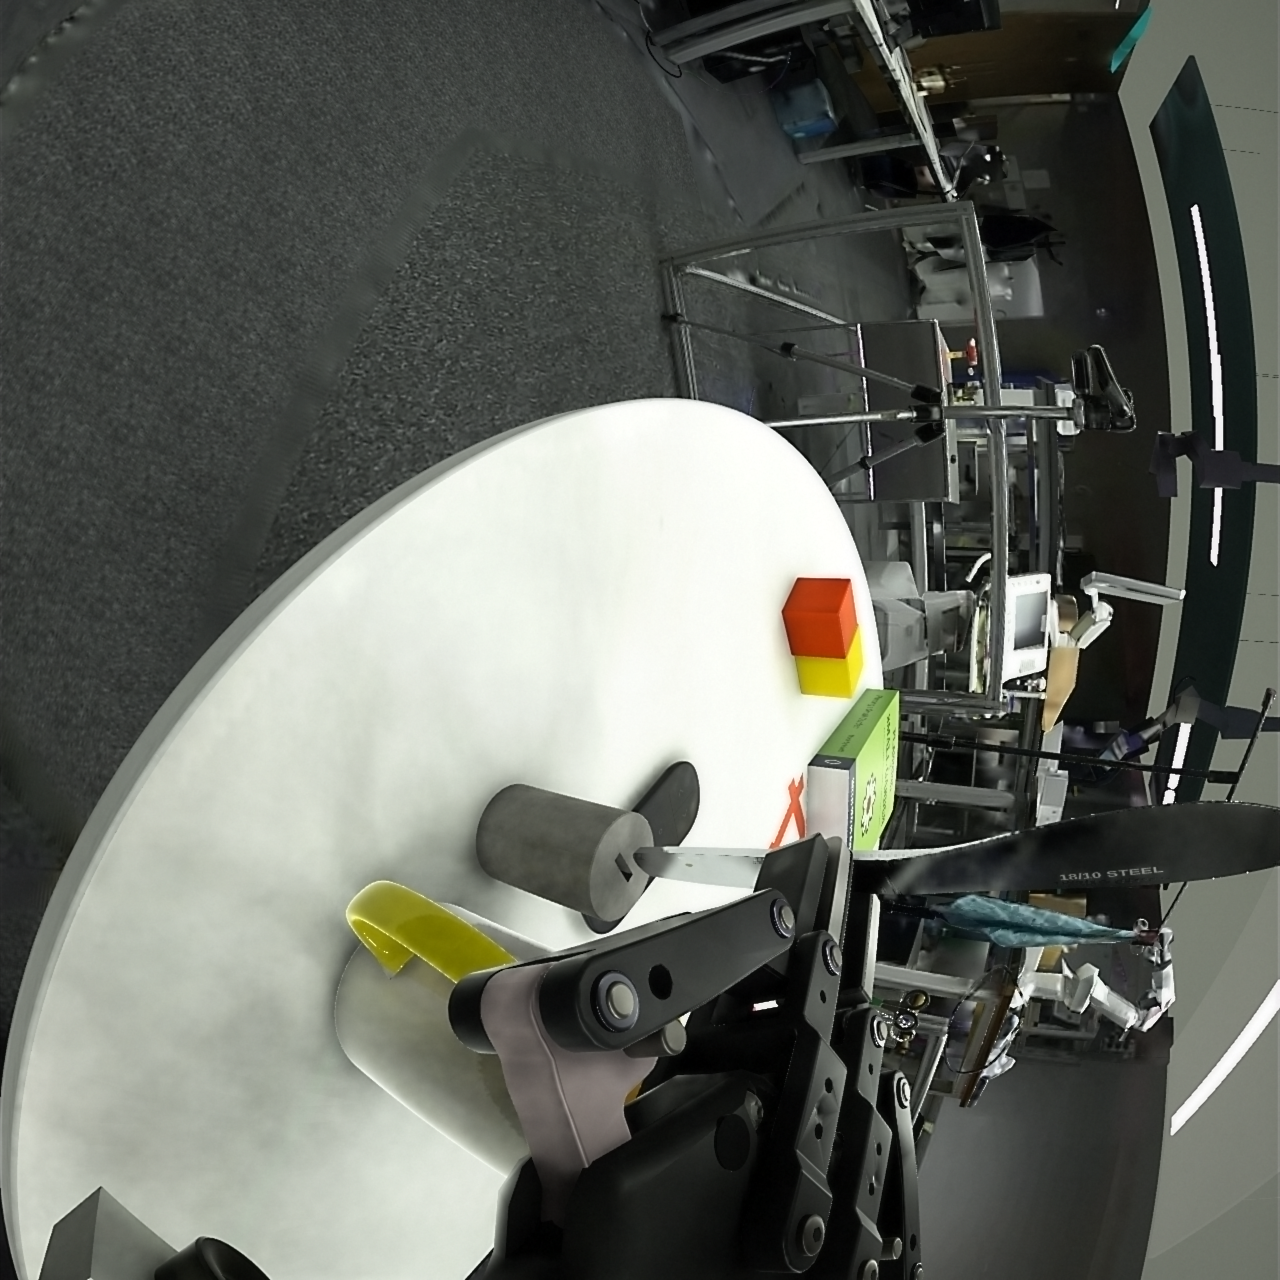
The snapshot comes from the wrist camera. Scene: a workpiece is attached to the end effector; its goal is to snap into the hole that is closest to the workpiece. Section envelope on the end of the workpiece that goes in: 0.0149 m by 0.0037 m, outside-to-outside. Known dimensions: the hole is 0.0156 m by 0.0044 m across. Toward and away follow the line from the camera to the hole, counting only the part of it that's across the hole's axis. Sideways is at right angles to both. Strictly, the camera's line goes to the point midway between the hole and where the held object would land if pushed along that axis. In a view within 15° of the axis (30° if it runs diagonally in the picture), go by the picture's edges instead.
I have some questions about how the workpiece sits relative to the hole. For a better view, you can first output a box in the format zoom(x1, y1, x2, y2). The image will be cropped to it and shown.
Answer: zoom(570, 770, 810, 1010)
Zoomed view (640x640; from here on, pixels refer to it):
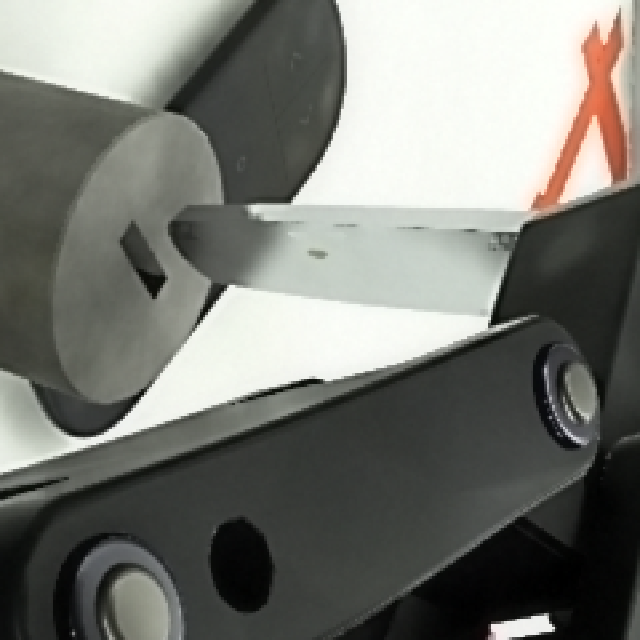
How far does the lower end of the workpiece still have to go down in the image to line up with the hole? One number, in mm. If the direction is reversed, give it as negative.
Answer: 4.1
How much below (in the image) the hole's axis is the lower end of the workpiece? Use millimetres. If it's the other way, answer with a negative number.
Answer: -4.1
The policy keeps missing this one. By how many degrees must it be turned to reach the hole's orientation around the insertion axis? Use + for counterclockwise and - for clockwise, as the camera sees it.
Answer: 9°
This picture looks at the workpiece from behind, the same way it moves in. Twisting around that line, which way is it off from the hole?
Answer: Clockwise.
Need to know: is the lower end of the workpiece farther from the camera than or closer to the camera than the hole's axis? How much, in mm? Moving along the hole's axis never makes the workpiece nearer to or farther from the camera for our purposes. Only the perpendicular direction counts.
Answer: Farther, 3.7 mm
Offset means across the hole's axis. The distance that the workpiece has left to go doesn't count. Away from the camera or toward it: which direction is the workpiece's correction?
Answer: Toward the camera.
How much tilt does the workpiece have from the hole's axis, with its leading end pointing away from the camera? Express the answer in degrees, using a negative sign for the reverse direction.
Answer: 28
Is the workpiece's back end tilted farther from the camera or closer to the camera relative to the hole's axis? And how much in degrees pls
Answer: Closer, 28°
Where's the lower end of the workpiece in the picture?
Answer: [186, 243]
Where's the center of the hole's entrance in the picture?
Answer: [143, 260]
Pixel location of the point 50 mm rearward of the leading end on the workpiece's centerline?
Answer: [413, 258]
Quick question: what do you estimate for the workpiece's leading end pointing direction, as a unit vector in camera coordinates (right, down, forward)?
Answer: [-0.54, 0.24, 0.81]
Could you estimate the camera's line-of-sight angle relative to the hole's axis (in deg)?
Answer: 59°
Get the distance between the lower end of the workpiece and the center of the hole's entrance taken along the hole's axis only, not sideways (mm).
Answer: 3.7 mm
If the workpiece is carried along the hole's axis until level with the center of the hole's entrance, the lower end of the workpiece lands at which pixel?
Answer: [164, 237]
